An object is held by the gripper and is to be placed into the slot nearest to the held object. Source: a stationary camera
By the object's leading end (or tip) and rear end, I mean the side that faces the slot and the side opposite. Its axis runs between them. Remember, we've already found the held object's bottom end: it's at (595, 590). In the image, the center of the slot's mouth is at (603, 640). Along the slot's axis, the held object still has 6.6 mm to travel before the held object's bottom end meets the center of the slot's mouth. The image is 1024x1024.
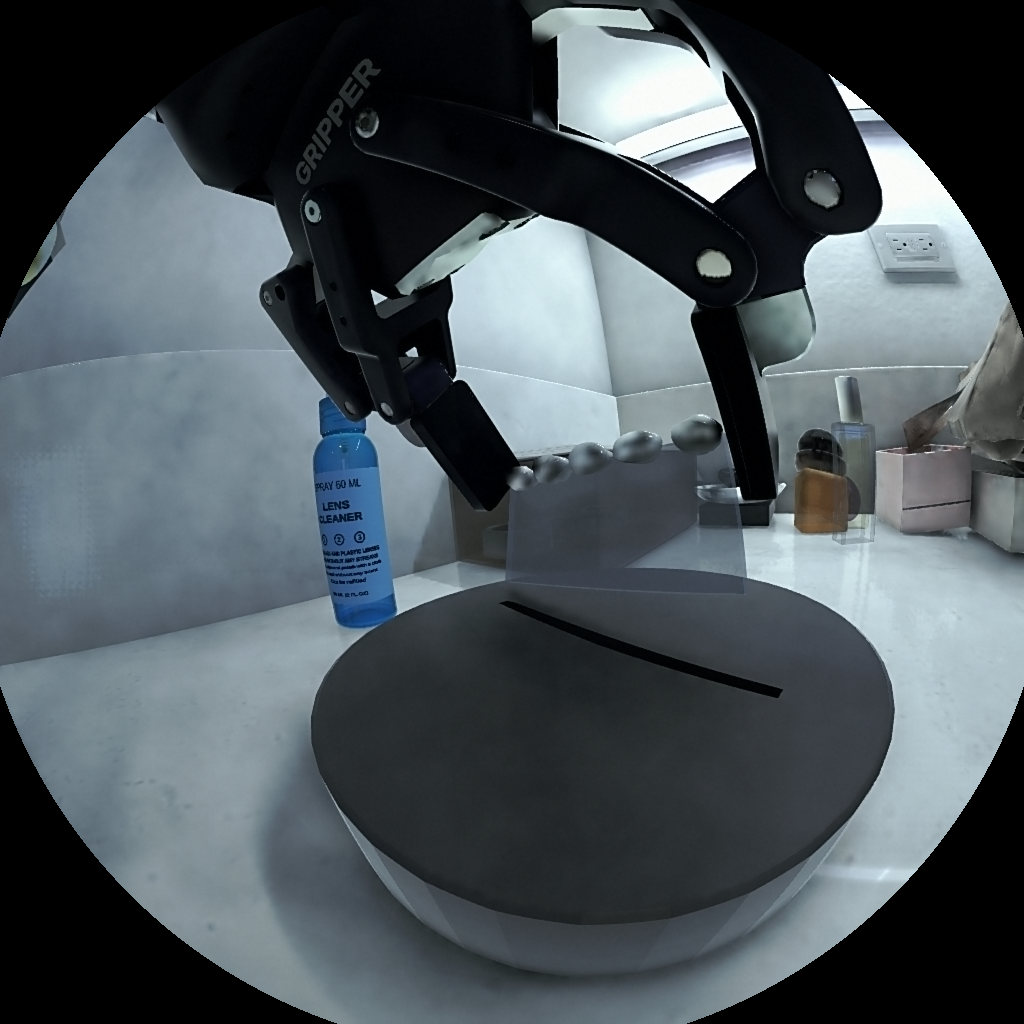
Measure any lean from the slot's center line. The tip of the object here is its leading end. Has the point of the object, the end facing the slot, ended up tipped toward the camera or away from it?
Toward the camera
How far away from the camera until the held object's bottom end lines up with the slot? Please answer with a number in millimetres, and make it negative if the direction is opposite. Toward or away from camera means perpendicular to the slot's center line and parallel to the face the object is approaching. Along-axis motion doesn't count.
-14.6
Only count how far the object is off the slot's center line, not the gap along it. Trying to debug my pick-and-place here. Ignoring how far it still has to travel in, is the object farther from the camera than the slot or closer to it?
Farther
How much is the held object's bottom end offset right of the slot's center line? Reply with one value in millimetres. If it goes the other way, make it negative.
-1.6
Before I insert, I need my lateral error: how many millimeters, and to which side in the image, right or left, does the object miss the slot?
1.6 mm, left
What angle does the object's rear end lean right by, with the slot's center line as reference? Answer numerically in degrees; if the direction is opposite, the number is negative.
0
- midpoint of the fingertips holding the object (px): (618, 507)
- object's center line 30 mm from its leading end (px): (588, 467)
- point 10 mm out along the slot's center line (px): (603, 596)
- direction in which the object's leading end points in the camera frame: [0.05, 1.00, -0.08]
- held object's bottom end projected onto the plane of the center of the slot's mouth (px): (596, 615)
